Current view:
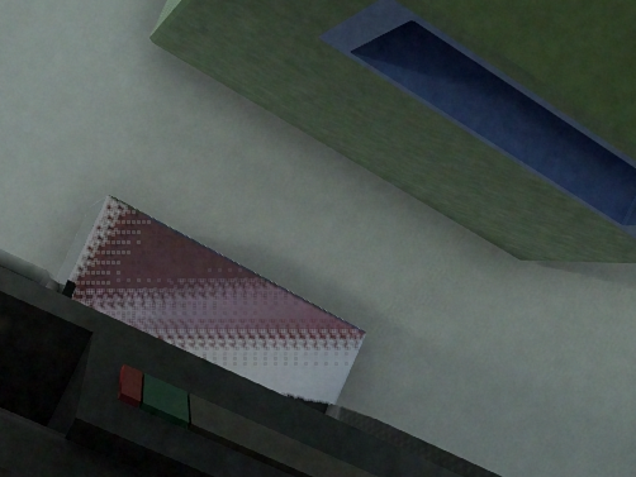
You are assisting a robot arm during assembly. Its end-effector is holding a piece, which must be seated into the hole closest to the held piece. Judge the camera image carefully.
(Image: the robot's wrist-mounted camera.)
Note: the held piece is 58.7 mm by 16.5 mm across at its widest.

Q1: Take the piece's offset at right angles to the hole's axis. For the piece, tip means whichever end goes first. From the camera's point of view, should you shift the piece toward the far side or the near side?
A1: The near side

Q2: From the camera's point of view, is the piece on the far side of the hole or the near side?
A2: The far side

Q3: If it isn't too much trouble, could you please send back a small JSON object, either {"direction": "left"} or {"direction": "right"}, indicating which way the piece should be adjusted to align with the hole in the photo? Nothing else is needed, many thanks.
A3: {"direction": "right"}

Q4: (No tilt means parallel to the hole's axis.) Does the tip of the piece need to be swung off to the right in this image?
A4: Yes.

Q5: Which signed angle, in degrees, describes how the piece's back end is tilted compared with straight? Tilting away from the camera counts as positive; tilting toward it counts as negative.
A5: -6°

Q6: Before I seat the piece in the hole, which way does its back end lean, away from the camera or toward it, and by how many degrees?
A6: Toward the camera, by 6 degrees.
